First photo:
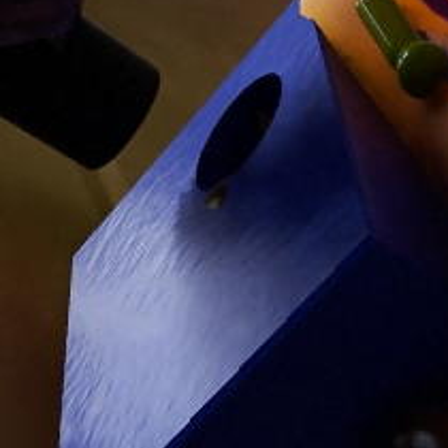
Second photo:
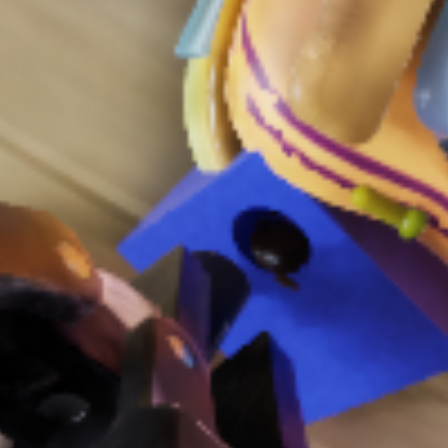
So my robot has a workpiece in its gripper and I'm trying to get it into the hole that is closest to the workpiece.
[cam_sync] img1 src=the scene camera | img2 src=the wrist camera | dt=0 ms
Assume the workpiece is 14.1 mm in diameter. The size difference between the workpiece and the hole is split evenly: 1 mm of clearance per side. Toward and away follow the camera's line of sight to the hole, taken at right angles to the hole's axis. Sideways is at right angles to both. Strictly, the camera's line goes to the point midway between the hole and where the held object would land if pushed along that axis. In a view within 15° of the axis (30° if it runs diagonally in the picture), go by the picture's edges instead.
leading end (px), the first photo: (125, 119)
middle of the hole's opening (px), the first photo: (237, 131)
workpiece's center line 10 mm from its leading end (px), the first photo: (37, 62)
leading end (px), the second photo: (216, 278)
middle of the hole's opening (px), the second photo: (271, 241)
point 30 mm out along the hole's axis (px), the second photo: (199, 356)
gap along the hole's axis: 9.0 mm
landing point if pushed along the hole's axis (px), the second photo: (237, 247)
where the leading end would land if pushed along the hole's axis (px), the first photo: (197, 165)
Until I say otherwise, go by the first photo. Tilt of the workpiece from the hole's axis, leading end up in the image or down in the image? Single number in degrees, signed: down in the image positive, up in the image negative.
0.3
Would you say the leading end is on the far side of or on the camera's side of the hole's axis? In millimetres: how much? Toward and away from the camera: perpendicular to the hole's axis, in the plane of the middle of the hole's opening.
far side, 5.2 mm
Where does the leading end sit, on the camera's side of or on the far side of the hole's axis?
far side
